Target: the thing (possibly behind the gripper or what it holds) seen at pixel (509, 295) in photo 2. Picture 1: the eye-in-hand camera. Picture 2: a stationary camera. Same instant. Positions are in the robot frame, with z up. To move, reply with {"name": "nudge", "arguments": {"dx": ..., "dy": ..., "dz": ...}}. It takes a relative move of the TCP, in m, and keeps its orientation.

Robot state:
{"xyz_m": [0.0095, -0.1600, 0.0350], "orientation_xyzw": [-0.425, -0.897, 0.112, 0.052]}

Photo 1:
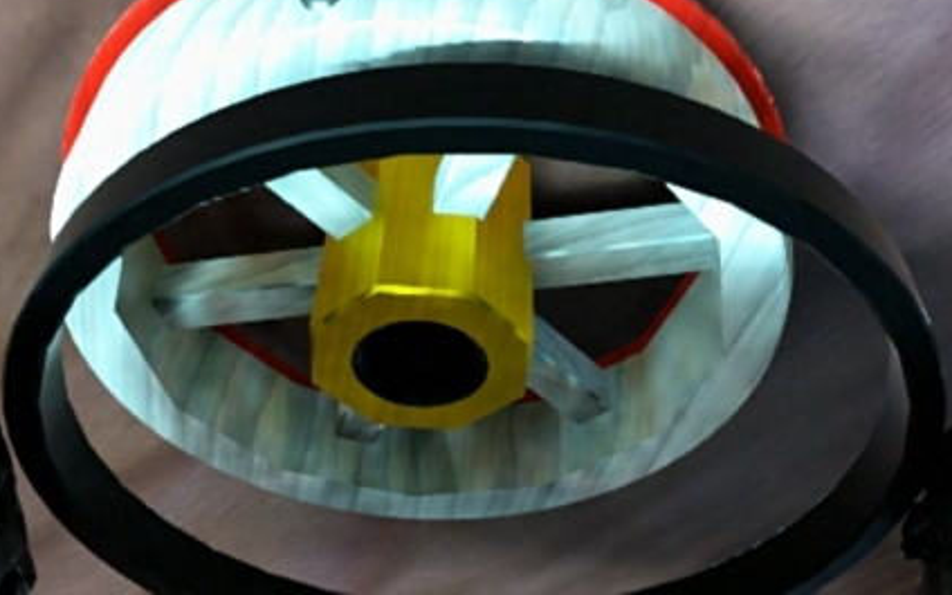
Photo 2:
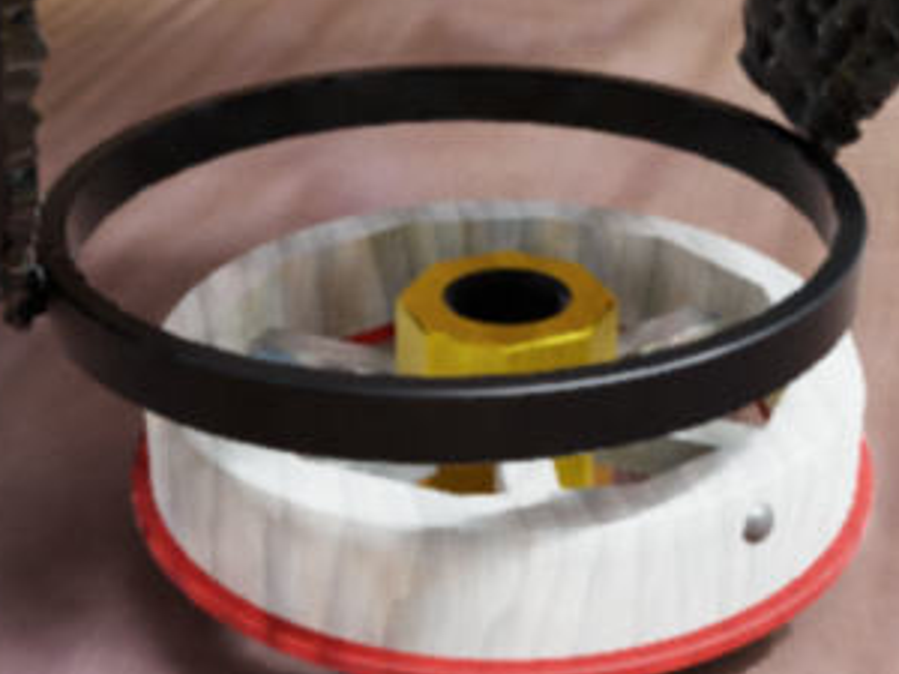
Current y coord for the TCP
-0.1600

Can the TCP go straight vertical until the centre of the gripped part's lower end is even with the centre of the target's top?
{"name": "nudge", "arguments": {"dx": 0.0000, "dy": 0.0000, "dz": -0.0052}}
